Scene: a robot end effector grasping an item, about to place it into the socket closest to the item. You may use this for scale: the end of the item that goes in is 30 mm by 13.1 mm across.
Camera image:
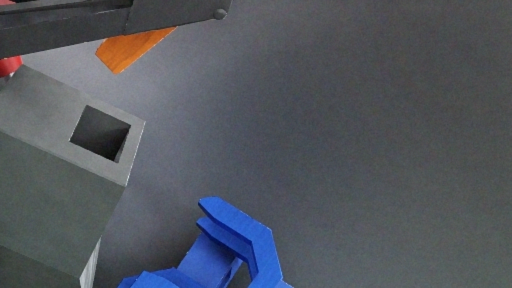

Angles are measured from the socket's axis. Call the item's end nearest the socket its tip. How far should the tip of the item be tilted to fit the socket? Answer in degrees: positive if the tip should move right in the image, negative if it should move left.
+21°

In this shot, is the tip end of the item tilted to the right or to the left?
It's tilted to the left.

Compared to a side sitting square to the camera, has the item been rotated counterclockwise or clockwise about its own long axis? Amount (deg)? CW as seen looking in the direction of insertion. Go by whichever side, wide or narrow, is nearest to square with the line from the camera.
Counterclockwise, 4°

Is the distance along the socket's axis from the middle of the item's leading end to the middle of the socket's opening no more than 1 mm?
No

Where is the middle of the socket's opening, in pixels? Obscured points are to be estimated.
[101, 132]

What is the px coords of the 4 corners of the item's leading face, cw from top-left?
[109, 31], [130, 52], [115, 76], [93, 53]

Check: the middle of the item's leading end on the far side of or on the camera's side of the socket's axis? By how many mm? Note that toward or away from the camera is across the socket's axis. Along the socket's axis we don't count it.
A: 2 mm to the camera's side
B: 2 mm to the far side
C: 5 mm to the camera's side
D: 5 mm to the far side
D

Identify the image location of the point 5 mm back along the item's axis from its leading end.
[123, 43]

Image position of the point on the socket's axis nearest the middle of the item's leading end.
[132, 68]

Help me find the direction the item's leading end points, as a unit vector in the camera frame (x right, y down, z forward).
[-0.75, 0.62, 0.25]

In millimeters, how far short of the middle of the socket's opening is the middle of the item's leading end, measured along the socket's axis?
26 mm

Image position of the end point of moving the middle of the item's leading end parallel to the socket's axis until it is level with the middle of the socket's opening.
[82, 117]

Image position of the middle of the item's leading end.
[112, 52]
